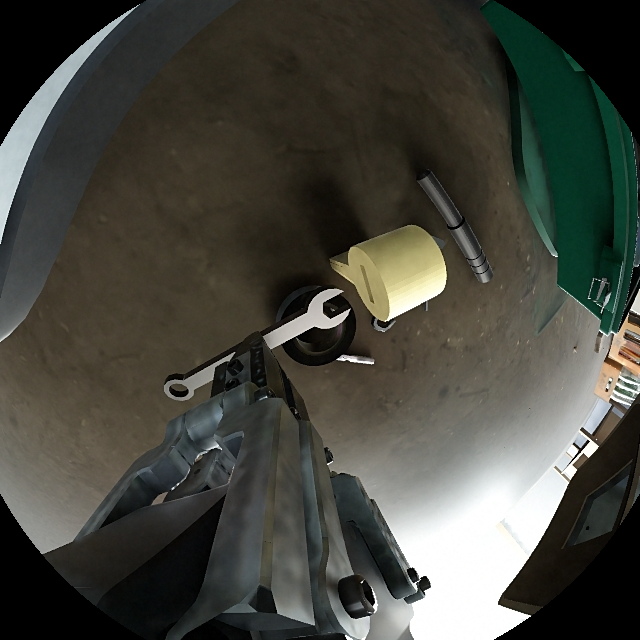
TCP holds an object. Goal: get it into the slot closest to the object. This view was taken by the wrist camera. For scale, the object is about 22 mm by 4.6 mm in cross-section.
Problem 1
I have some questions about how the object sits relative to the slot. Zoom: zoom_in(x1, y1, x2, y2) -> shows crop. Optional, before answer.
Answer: zoom_in(240, 200, 410, 370)
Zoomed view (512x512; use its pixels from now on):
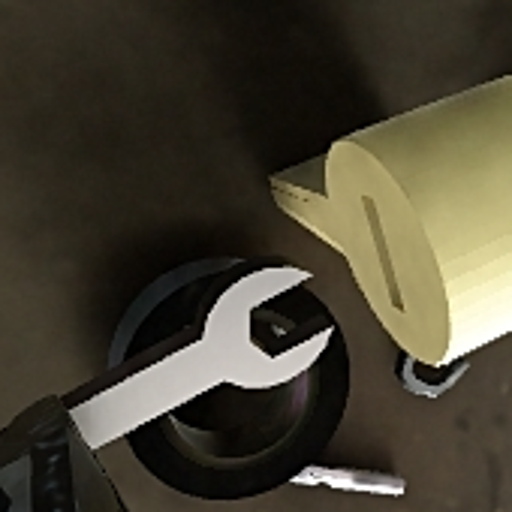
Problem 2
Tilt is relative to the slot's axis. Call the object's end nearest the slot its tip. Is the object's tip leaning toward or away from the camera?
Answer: It's leaning toward the camera.
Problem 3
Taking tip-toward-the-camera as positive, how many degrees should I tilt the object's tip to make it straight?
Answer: -4 degrees
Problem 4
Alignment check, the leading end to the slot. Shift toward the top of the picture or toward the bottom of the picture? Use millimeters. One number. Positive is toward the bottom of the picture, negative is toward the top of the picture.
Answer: -1.6
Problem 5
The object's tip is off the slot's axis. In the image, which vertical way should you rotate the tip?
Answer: Down
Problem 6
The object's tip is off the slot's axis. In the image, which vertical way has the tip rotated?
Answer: Up
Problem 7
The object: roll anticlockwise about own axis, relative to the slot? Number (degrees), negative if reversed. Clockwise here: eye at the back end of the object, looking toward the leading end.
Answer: -11
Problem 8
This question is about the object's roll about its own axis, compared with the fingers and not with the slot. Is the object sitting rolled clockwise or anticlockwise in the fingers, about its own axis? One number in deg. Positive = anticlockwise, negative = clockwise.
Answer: -10
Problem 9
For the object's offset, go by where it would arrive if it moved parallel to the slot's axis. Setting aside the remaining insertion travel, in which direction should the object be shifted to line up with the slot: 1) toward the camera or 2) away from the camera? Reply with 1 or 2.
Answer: 2
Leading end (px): (317, 294)
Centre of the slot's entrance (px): (383, 254)
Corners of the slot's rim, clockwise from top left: (360, 193), (373, 199), (405, 314), (392, 305)
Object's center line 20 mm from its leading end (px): (207, 353)
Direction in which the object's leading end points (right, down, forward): [0.88, -0.47, 0.03]
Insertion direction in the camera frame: [0.90, -0.42, 0.11]
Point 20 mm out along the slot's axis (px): (282, 300)
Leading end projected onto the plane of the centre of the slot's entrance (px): (402, 256)
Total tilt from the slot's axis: 5 degrees
